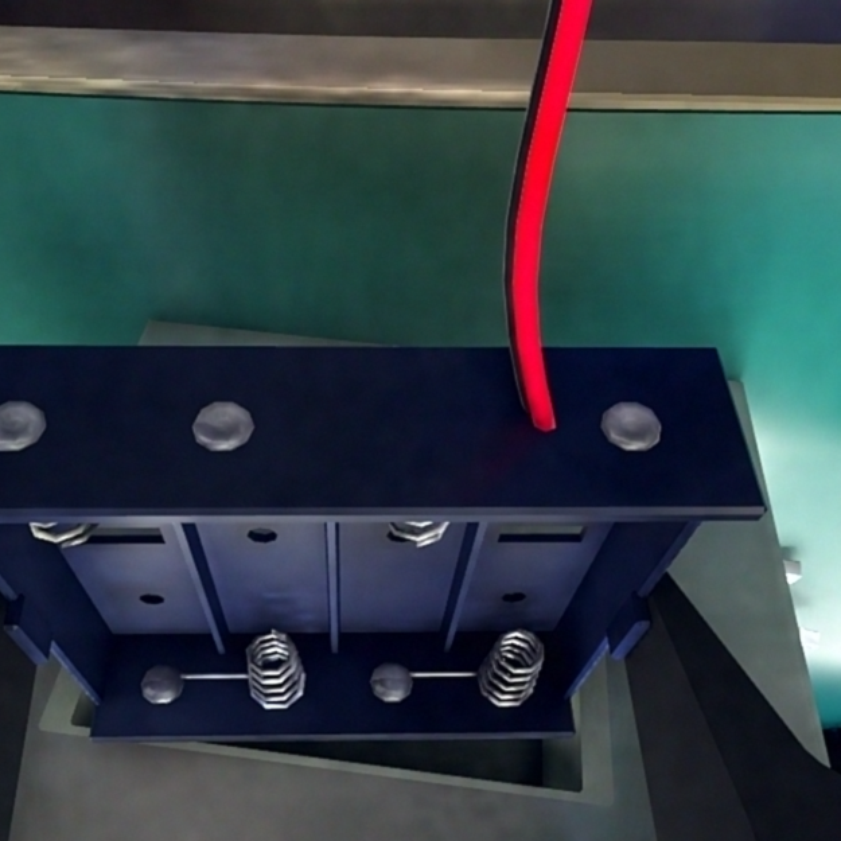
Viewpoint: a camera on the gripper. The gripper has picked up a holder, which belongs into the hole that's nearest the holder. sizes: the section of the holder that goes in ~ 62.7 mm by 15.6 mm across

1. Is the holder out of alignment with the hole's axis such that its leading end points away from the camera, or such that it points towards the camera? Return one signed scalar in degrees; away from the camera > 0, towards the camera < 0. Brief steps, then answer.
If it were straight, the holder would be seen about 26° from end-on
It's seen about 19° from end-on
Its back end leans 26 - 19 = 7° towards the camera, so its leading end points away from the camera
Answer: 7

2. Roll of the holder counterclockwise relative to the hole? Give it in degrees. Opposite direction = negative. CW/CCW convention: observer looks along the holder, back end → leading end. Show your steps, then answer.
Across its leading end, its midline runs from [101, 686] to [564, 682]
Matched to the hole, that would run from [108, 654] to [566, 715]
So it's rolled about 8° counterclockwise
Answer: 8

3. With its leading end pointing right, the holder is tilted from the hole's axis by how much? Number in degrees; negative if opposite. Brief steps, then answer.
Leading end at [335, 684]
50 mm back along its center line: [328, 484]
If it were straight, that would be at [332, 426]
The difference has a component of 4.5 px left
At about 11.77 px/mm, that's 4.5 / 11.77 = 0.4 mm
Its back end leans asin(0.4 / 50) = 0° that way
Answer: 0

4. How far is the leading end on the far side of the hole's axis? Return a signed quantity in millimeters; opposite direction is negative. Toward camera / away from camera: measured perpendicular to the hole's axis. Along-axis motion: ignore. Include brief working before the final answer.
Leading end at [335, 684], hole at [333, 686]
Gap along the axis ≈ 2.2 mm
Pushed straight in, it lands at [335, 691]
Its miss has a component of 5.7 px towards the camera
Scale that way ≈ 6.67 px/mm
Offset = 5.7 / 6.67 = 0.9 mm
Answer: -0.9
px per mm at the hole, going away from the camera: 6.6
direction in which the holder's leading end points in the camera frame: [-0.02, 0.51, 0.86]
